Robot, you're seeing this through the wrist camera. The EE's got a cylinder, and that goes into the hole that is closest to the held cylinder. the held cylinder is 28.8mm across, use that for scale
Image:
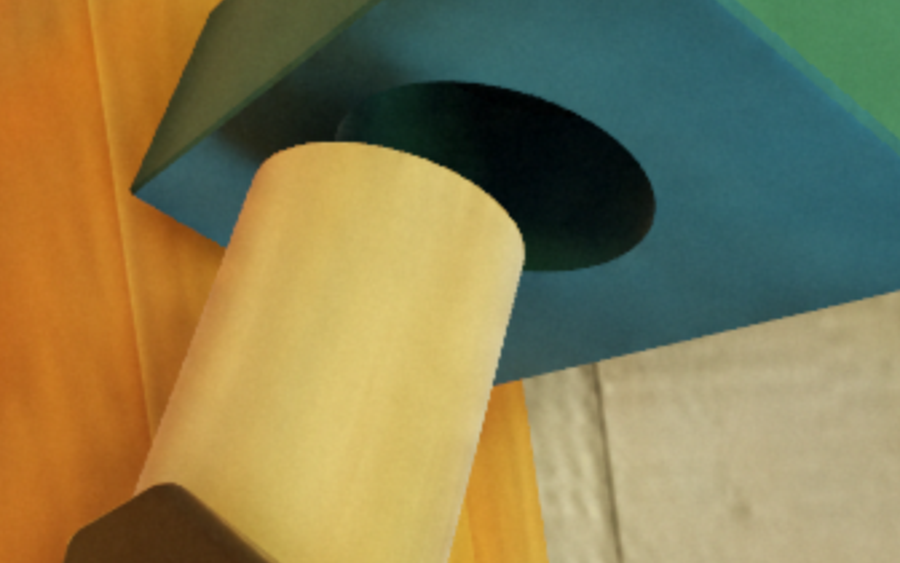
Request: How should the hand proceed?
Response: Shift the cylinder 9.0 mm to the right and 2.3 mm nearer to the camera. Then push it straight in.
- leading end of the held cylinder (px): [387, 220]
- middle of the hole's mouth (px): [489, 187]
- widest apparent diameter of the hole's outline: 327 px
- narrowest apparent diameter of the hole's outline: 177 px
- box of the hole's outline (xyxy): [334, 82, 655, 272]
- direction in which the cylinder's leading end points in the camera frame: [0.29, -0.87, 0.41]
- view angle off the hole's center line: 58°
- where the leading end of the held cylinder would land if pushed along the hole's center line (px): [403, 173]
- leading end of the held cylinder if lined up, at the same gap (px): [475, 235]
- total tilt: 1°
